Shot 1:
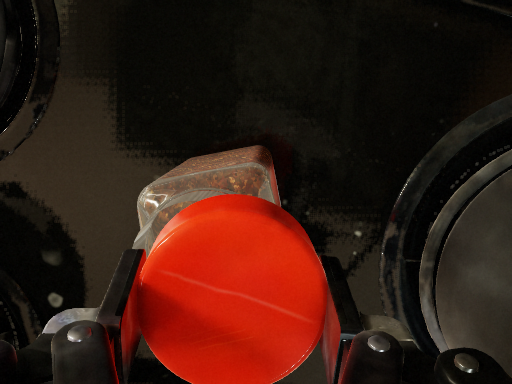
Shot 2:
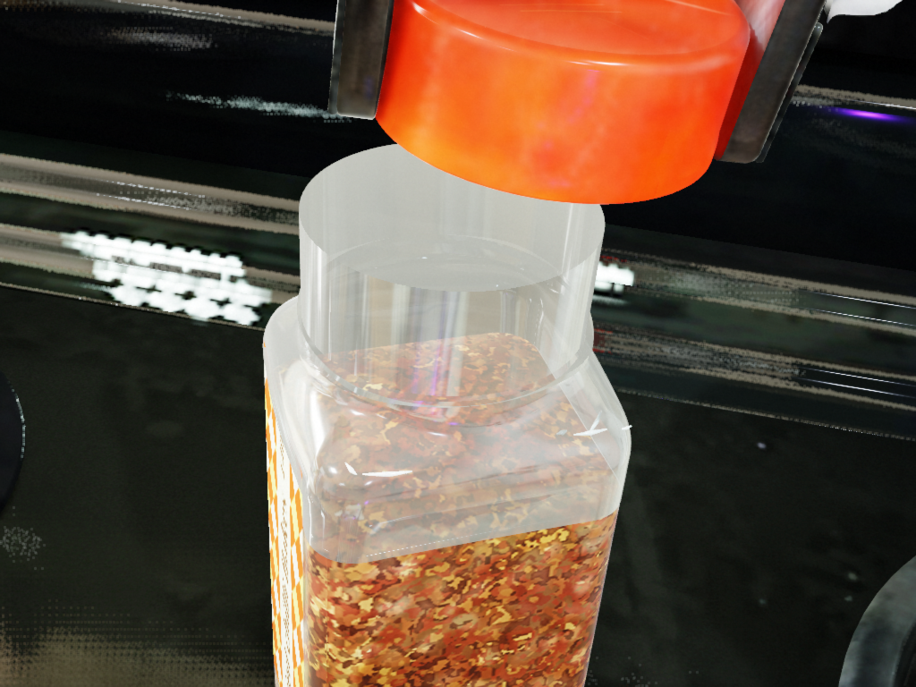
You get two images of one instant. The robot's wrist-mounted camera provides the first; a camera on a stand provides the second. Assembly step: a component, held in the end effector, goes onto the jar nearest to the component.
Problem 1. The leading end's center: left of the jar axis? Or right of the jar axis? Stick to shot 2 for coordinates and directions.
right

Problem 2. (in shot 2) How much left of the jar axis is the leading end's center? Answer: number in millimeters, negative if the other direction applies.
-12.9

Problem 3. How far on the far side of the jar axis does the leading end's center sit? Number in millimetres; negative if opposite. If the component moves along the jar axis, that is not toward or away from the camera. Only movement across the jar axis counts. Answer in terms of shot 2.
5.4

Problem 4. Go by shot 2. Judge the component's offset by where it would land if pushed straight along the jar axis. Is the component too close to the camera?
No.
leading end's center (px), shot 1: (233, 276)
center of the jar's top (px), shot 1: (198, 269)
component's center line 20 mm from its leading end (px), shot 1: (232, 302)
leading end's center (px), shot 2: (541, 119)
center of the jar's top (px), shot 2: (452, 207)
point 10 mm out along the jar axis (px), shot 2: (457, 152)
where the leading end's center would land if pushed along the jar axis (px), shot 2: (531, 199)
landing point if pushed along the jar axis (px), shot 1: (236, 262)
